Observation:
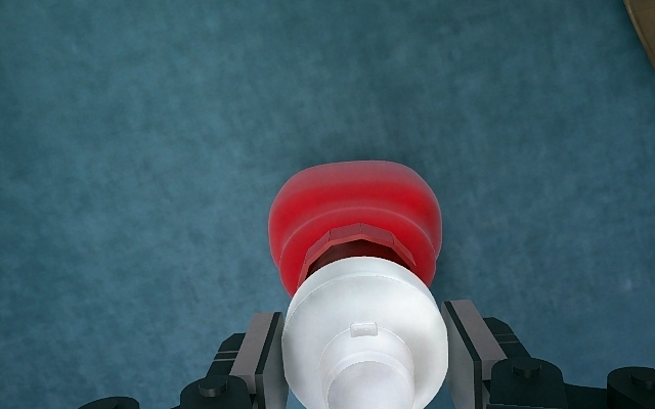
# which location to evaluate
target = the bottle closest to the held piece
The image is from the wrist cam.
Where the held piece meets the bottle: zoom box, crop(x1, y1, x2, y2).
crop(190, 139, 460, 409)
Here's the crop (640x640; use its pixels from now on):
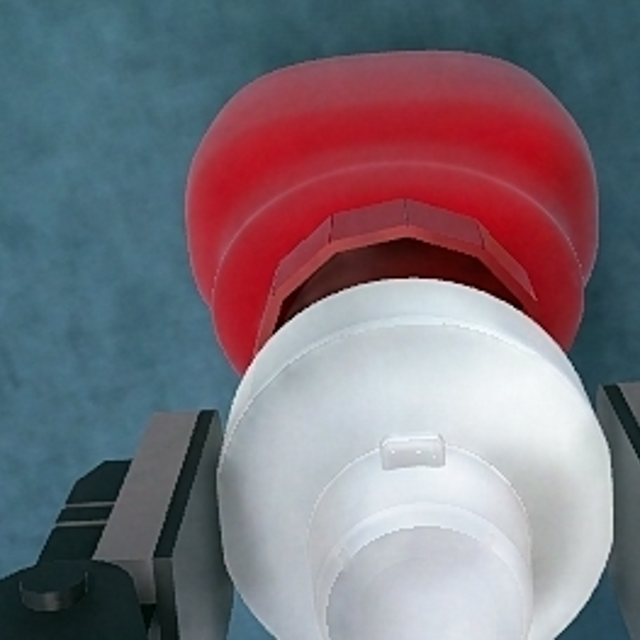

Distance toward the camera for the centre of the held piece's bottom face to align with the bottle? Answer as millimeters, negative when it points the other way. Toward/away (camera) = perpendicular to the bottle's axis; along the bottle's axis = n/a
6.2

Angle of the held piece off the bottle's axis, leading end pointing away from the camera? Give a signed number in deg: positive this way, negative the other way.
0

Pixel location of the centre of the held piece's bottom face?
(410, 453)

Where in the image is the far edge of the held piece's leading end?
(422, 620)

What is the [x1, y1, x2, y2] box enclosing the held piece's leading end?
[226, 277, 593, 619]

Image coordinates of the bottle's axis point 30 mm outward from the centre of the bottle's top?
(410, 478)

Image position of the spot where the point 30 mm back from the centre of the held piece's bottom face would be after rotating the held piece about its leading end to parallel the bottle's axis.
(419, 585)

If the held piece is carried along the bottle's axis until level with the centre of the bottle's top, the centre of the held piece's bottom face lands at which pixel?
(407, 420)
